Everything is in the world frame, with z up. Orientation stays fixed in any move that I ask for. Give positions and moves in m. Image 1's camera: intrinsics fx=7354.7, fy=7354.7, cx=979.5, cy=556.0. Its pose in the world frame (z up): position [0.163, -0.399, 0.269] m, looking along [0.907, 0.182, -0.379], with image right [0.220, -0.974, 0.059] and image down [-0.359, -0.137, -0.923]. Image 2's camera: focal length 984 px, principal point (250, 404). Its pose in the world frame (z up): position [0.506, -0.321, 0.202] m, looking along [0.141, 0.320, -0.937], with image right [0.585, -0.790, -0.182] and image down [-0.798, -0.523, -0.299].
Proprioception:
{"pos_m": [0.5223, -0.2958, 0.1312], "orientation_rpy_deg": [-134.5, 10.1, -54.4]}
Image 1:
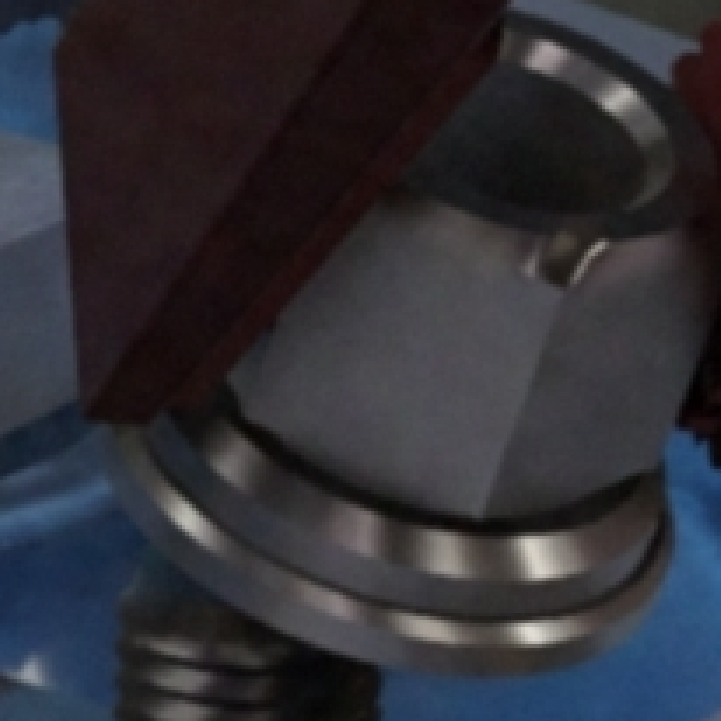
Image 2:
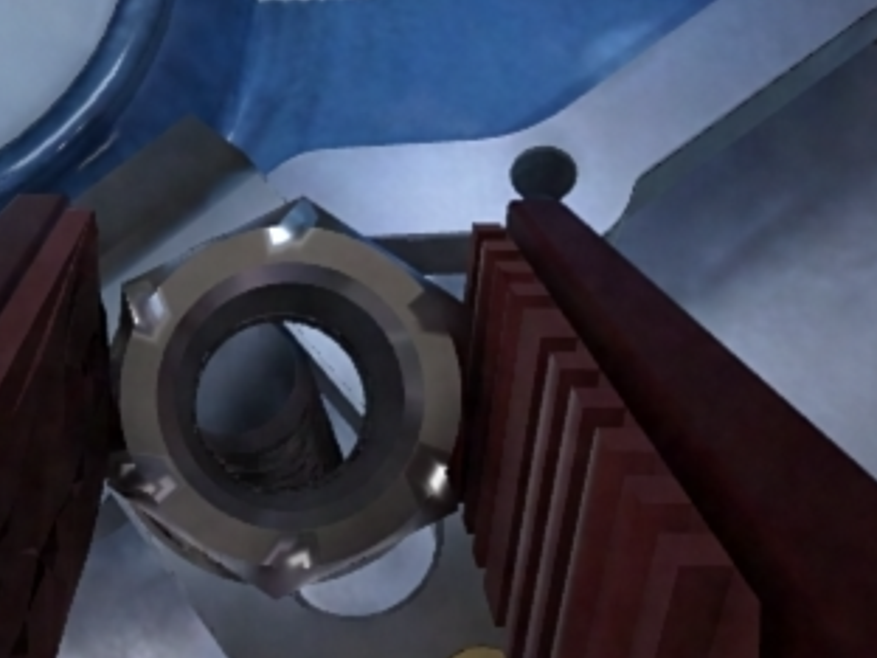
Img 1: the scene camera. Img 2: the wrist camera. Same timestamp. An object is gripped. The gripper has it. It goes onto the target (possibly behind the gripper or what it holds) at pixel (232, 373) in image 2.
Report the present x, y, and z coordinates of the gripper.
[0.5223, -0.2958, 0.1312]
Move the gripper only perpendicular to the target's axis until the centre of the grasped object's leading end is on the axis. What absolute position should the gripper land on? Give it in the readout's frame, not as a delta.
[0.5233, -0.2881, 0.1312]
